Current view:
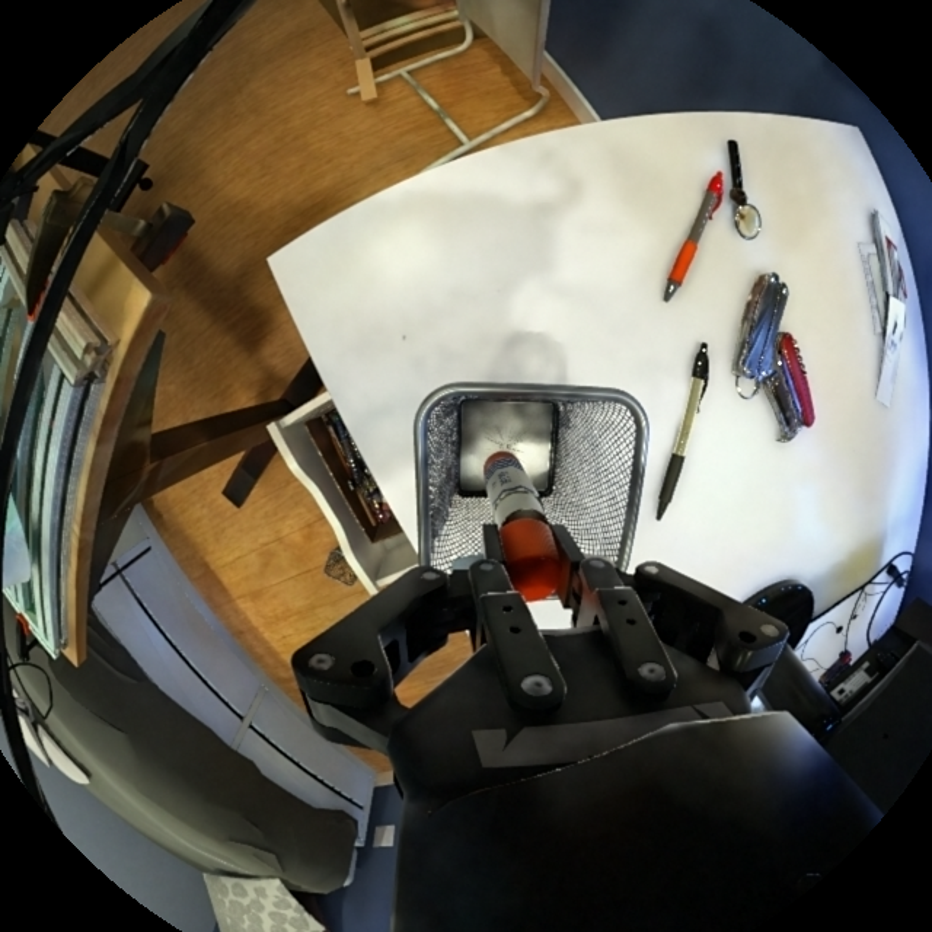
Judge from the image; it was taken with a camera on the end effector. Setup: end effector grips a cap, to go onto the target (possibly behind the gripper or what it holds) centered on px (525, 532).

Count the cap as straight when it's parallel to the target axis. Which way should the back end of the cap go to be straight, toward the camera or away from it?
Toward the camera, by 9°.
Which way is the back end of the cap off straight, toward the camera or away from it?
Away from the camera, by 9°.
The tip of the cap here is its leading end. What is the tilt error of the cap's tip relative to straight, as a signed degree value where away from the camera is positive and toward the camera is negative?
-9°
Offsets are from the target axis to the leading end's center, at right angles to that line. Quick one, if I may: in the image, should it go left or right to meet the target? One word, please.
right
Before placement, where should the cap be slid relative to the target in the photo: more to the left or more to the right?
It should be slid more to the right.
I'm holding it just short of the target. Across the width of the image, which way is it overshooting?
To the left.
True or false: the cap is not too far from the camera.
False
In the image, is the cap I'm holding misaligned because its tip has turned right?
Yes
